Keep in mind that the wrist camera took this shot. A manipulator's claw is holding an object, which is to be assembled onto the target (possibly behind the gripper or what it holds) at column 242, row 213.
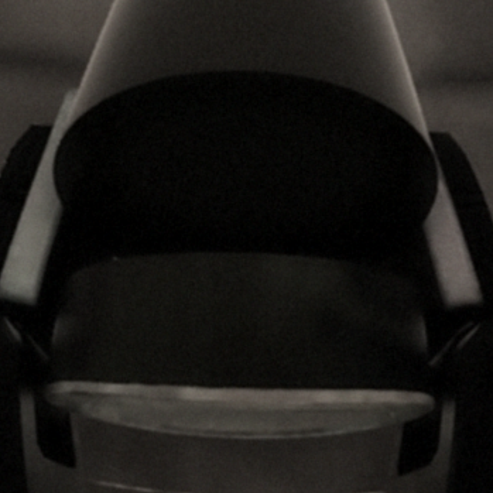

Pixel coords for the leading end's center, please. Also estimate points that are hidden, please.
(239,320)
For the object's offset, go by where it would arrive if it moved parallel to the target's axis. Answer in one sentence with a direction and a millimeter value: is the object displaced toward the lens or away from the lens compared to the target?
It is displaced 12.7 mm away from the lens.
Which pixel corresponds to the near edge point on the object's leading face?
(243,251)
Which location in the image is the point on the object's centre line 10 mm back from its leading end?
(237,401)
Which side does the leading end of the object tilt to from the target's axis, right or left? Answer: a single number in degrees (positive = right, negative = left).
-1
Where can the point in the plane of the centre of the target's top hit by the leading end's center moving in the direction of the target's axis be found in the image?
(242,267)
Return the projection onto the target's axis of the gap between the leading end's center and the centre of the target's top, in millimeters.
7.4 mm
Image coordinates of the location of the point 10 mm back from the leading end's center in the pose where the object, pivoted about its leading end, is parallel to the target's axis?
(236,400)
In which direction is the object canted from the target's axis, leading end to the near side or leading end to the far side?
Near side
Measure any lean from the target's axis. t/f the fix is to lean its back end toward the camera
true
